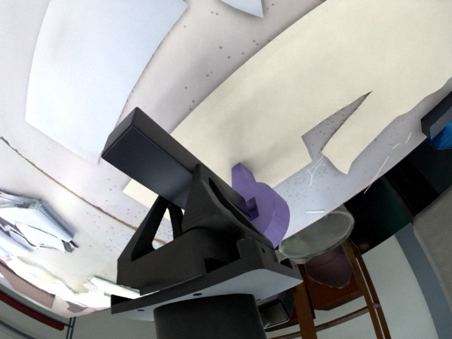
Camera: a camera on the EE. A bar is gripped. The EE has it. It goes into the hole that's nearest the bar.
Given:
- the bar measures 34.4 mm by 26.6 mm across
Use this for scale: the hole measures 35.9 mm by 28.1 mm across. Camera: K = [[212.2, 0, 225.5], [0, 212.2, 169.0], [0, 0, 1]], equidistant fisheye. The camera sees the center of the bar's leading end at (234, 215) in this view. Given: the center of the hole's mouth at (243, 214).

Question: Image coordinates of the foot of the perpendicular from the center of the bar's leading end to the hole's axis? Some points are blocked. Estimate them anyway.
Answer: (239, 211)

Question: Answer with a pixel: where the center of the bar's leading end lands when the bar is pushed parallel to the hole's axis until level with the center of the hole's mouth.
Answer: (238, 217)

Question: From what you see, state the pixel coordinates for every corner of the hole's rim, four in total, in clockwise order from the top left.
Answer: (230, 212), (254, 196), (259, 215), (232, 232)

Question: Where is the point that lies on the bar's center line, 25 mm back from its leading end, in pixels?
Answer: (220, 206)

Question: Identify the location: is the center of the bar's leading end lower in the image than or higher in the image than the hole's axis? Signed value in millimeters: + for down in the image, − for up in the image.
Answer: 6.5

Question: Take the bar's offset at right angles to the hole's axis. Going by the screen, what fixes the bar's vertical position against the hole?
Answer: Bring it higher

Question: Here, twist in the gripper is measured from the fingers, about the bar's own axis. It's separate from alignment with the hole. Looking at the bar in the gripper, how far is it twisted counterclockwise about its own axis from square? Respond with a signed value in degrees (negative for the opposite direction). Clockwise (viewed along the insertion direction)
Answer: 0

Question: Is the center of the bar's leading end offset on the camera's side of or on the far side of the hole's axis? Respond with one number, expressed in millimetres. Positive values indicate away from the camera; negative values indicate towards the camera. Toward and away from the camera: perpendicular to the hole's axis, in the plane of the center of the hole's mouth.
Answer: 3.8

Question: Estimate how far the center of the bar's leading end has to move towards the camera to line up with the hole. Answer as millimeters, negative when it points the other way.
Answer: 3.8

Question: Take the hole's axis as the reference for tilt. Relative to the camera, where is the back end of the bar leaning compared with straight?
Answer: Toward the camera

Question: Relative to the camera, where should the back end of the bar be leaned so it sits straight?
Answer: Away from the camera

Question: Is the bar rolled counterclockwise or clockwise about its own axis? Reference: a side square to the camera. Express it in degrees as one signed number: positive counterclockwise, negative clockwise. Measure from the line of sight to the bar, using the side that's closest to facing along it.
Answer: -32

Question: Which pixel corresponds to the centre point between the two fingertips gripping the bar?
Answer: (185, 180)

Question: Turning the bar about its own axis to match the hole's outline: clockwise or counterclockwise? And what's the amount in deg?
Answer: 3 degrees clockwise

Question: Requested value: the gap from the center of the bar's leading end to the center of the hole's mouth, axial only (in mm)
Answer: 6.5
